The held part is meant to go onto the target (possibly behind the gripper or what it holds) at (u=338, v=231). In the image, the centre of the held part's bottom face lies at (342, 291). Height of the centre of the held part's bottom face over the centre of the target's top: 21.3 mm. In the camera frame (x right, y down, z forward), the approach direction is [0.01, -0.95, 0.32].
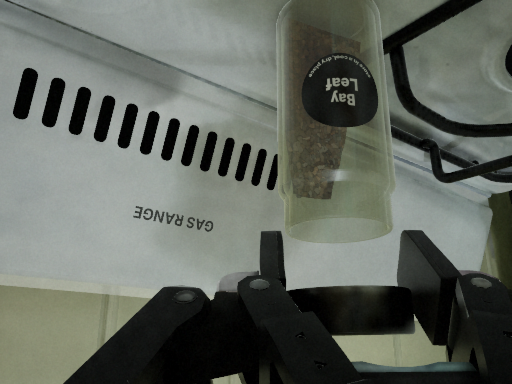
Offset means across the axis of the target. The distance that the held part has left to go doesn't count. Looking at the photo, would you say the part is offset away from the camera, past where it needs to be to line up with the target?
No
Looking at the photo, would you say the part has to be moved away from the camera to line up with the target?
Yes
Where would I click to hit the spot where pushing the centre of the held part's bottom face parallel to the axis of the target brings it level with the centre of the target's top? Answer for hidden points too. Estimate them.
(339, 229)
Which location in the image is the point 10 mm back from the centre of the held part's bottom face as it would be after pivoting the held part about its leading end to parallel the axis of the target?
(344, 322)
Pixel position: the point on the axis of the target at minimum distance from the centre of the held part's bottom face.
(341, 292)
